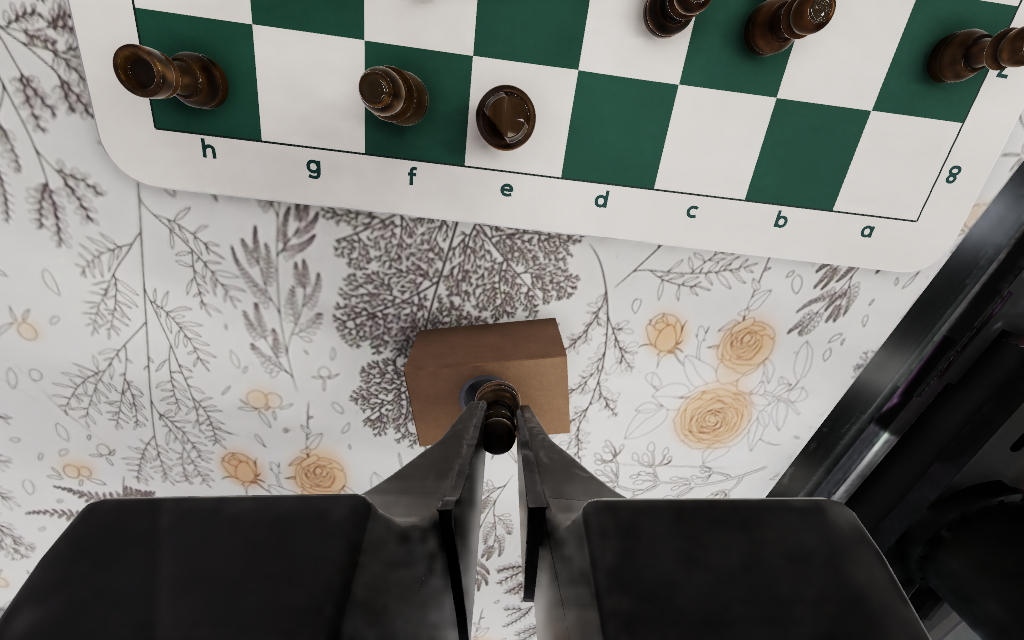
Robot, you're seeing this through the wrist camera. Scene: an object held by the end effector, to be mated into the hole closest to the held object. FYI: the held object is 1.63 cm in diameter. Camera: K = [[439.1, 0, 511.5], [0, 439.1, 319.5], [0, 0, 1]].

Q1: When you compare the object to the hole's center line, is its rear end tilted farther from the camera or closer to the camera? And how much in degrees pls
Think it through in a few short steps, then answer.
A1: Leading end at [497, 401]
20 mm back along its center line: [497, 430]
If it were straight, that would be at [497, 437]
The difference has a component of 6.4 px closer to the camera
At about 2.59 px/mm, that's 6.4 / 2.59 = 2.5 mm
Its rear end leans asin(2.5 / 20) = 7° that way, so its leading end points farther from the camera
So: Closer, 7°
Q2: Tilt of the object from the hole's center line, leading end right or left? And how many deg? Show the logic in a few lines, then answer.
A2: Leading end at [497, 401]
20 mm back along its center line: [497, 430]
If it were straight, that would be at [497, 437]
The difference has a component of 0.4 px left
At about 3.17 px/mm, that's 0.4 / 3.17 = 0.1 mm
Its rear end leans asin(0.1 / 20) = 0° that way
So: 0°
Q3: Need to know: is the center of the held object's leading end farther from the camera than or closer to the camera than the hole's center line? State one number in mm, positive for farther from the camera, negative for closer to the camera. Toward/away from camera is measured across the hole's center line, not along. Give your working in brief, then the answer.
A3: Leading end at [497, 401], hole at [486, 399]
Gap along the axis ≈ 10.5 mm
Pushed straight in, it lands at [497, 385]
Its miss has a component of 13.5 px closer to the camera
Scale that way ≈ 2.23 px/mm
Offset = 13.5 / 2.23 = 6.1 mm
So: -6.1
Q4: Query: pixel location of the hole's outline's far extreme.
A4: [485, 418]
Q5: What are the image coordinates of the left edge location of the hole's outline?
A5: [463, 398]
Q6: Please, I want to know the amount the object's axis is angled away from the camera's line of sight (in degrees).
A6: 27°
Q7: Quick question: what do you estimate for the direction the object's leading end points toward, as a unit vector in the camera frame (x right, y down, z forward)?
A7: [-0.03, -0.28, 0.96]
